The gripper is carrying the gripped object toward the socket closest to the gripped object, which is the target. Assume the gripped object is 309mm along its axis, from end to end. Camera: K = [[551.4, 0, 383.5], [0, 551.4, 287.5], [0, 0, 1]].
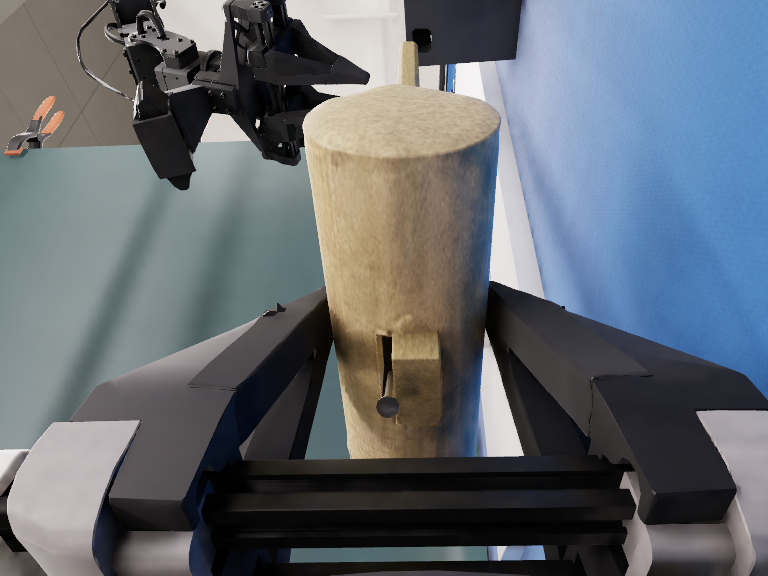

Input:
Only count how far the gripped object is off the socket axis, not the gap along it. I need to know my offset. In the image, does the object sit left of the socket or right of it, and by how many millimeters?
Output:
Left of it, 9.2 mm
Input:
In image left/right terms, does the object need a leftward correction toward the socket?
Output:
No
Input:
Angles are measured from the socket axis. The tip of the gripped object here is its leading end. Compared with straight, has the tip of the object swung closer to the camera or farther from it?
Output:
farther
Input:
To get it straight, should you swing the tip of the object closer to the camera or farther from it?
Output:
closer
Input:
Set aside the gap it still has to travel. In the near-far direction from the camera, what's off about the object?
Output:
It's too near the camera.
